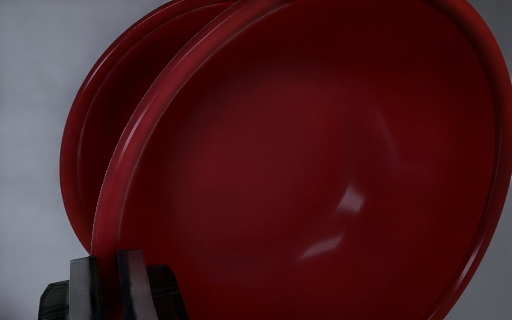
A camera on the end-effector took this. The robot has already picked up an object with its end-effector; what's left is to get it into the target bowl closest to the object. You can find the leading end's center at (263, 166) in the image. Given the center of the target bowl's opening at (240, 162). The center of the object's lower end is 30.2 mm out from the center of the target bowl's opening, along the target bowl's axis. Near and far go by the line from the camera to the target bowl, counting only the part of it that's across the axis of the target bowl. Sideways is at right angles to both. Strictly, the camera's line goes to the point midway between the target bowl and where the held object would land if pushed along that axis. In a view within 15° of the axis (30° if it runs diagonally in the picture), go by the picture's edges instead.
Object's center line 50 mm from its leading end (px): (332, 215)
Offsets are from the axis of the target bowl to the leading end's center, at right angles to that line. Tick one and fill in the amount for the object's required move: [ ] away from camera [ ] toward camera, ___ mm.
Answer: Away from camera, 10.8 mm
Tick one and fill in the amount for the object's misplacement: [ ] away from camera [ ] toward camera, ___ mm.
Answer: Toward camera, 10.8 mm
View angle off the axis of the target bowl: 34°
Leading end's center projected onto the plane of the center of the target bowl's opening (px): (235, 139)
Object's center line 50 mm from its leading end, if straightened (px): (325, 225)
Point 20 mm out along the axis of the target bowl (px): (257, 179)
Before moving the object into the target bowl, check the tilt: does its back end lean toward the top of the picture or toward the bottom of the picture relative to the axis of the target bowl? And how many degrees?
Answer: Up, 5°
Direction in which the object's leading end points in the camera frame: [-0.47, -0.33, 0.82]
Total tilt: 5°
